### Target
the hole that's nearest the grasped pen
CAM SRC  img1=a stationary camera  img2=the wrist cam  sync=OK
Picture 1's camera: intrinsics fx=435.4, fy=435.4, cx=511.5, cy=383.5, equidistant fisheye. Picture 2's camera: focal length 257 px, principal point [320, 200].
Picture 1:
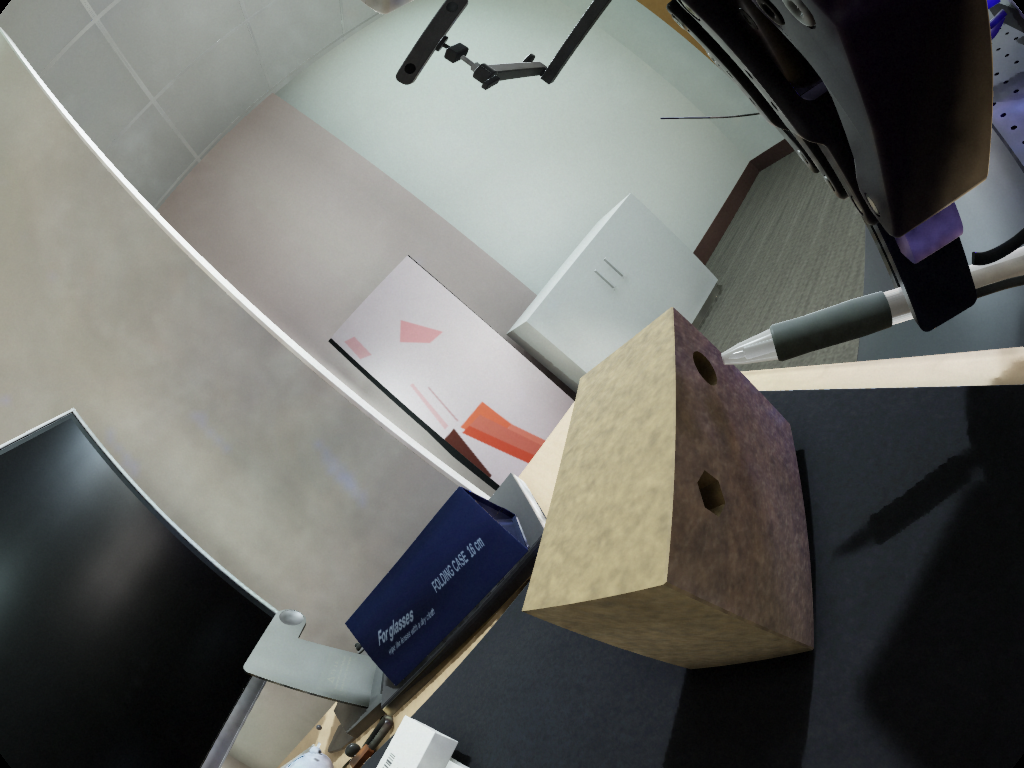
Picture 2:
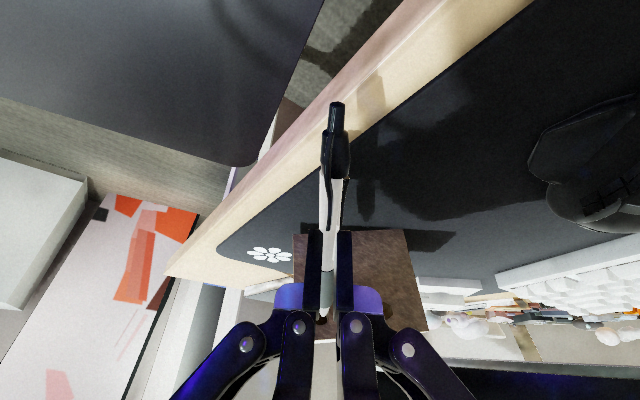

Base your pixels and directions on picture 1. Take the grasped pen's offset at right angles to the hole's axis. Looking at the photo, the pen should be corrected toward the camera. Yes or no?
No
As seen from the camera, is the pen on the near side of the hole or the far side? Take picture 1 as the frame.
near
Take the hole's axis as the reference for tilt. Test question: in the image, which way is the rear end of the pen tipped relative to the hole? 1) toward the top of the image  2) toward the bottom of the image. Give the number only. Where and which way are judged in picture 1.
2
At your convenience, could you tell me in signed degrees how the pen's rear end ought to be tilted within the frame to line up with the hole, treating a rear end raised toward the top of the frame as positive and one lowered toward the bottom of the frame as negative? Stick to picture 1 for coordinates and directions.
+16.9°
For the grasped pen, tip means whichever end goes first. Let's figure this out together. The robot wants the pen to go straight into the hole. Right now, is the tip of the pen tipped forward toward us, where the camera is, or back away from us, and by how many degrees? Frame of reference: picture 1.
Forward toward us, 11.1 degrees.
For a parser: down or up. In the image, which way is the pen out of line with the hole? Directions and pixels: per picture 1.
down
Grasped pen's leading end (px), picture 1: [723, 359]
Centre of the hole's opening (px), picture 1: [705, 368]
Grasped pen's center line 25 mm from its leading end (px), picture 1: [798, 336]
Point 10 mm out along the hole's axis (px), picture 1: [729, 352]
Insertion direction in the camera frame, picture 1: [-0.54, 0.48, 0.69]
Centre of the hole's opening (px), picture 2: [320, 315]
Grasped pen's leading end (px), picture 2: [323, 314]
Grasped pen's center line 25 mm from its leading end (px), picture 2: [324, 294]
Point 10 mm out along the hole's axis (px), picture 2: [321, 313]
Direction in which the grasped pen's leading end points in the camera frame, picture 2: [-0.03, 0.78, 0.62]
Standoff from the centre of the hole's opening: 7 mm
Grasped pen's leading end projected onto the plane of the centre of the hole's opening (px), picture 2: [322, 315]
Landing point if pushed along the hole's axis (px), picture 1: [705, 371]
